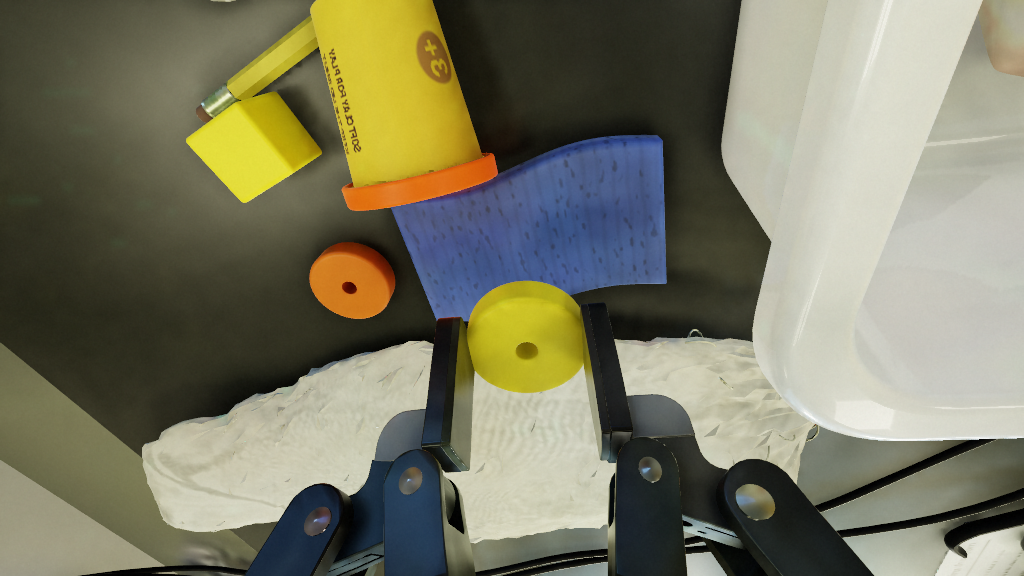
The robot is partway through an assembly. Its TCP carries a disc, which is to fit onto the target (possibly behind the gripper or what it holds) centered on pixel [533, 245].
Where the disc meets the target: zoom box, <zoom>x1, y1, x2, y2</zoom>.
<zoom>190, 0, 760, 570</zoom>
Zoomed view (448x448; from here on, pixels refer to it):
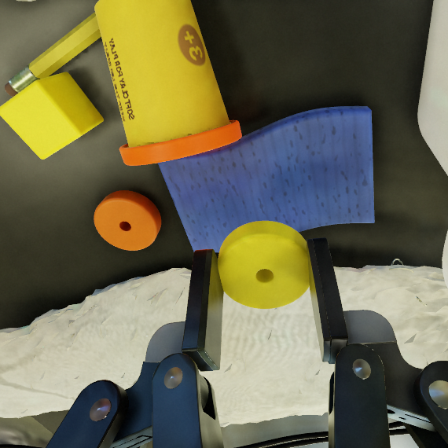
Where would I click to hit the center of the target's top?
[270, 192]
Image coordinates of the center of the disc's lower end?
[264, 258]
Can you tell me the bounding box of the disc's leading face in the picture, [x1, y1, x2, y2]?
[219, 219, 310, 291]
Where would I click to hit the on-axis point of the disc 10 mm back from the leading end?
[264, 274]
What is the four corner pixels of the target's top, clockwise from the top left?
[149, 159], [370, 100], [380, 223], [196, 259]
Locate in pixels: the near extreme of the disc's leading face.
[264, 219]
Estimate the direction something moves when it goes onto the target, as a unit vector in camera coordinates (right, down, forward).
[0.03, -0.55, 0.84]
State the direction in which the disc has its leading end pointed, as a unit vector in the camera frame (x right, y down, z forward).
[0.02, -0.54, 0.84]
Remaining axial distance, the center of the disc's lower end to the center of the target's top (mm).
51 mm
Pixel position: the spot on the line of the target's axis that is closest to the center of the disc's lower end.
[271, 252]
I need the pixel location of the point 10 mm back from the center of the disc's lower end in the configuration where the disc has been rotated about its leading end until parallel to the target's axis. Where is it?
[264, 274]
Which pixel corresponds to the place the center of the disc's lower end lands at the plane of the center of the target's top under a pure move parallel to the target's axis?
[265, 197]
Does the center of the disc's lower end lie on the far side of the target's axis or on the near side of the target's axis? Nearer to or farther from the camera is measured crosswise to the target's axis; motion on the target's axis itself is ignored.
Far side
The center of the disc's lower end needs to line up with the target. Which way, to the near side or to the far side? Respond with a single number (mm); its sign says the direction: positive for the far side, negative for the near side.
-3
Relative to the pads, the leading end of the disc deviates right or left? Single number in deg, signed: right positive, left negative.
+0.7
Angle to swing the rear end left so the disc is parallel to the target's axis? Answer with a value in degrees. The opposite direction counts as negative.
+0.6
